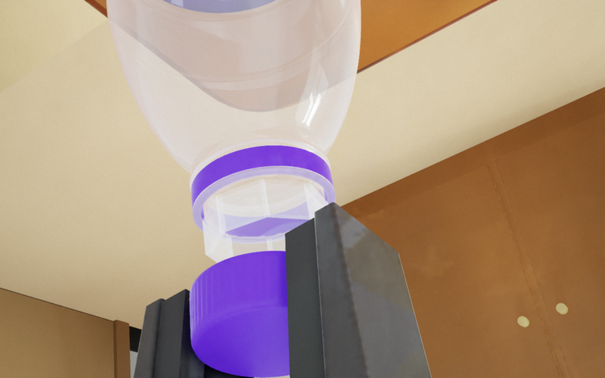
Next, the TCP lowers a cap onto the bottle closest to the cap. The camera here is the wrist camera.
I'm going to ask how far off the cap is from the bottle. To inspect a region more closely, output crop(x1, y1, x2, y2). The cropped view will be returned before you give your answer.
crop(150, 118, 410, 378)
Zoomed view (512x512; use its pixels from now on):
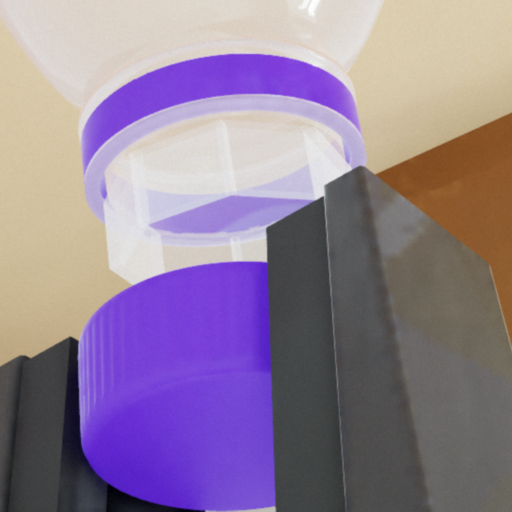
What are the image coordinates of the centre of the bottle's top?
(237, 250)
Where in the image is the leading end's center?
(233, 347)
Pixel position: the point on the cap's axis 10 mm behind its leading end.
(237, 431)
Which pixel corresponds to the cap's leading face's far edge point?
(242, 420)
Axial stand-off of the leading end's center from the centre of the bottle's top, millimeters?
8.8 mm
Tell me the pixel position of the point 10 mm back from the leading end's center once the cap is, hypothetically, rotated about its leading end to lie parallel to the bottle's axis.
(245, 436)
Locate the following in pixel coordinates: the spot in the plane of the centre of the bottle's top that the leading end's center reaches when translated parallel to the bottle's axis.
(222, 273)
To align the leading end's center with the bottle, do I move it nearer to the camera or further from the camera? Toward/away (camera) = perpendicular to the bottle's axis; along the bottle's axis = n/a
Nearer
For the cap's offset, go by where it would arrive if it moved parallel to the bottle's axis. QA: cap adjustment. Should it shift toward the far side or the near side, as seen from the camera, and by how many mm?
Near side, 4.9 mm
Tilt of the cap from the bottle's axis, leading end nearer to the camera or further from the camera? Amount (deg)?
Further, 8.5 degrees
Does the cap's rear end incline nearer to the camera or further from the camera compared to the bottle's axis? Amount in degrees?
Nearer, 8.5 degrees
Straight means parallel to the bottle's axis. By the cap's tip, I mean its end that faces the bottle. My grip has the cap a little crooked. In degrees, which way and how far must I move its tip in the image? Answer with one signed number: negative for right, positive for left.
4.3°
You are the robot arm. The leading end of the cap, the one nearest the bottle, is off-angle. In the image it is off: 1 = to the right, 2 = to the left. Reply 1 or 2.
1
